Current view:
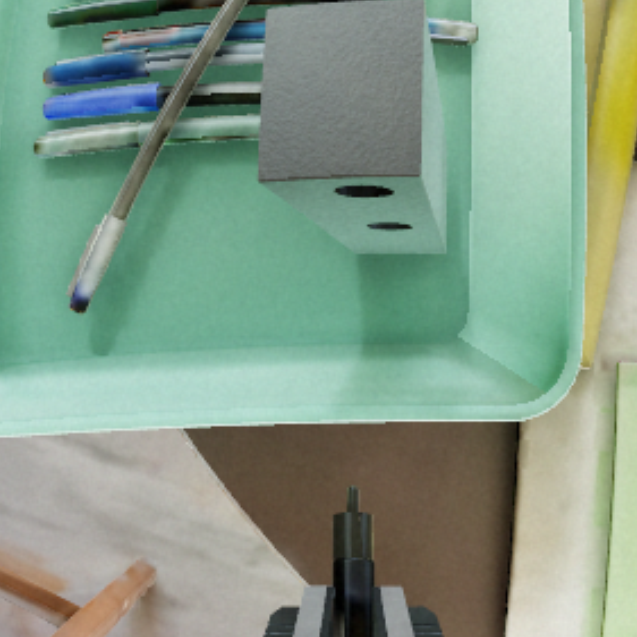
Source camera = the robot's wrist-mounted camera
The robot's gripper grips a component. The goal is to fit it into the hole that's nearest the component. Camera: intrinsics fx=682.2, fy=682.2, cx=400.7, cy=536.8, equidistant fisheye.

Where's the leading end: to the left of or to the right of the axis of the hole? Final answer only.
Left

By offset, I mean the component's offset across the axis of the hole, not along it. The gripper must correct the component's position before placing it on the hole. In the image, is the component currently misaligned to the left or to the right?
To the left

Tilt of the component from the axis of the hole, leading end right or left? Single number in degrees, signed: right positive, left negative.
0

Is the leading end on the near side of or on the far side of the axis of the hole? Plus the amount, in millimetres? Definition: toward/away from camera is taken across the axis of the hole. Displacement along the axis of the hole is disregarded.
Hard to tell from this view: probably between 2.0 mm to the far side and 13.0 mm to the far side. A closer look or another angle would help.

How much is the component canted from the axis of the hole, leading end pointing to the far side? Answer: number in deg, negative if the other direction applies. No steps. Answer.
25

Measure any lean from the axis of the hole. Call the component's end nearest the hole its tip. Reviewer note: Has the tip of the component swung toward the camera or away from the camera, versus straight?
The tip has swung 25° away from the camera.
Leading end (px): (352, 485)
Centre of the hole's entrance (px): (364, 191)
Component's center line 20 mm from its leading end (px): (352, 569)
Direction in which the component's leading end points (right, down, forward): [-0.01, -0.99, 0.15]
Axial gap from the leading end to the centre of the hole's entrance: 68.3 mm
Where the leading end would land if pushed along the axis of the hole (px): (356, 195)
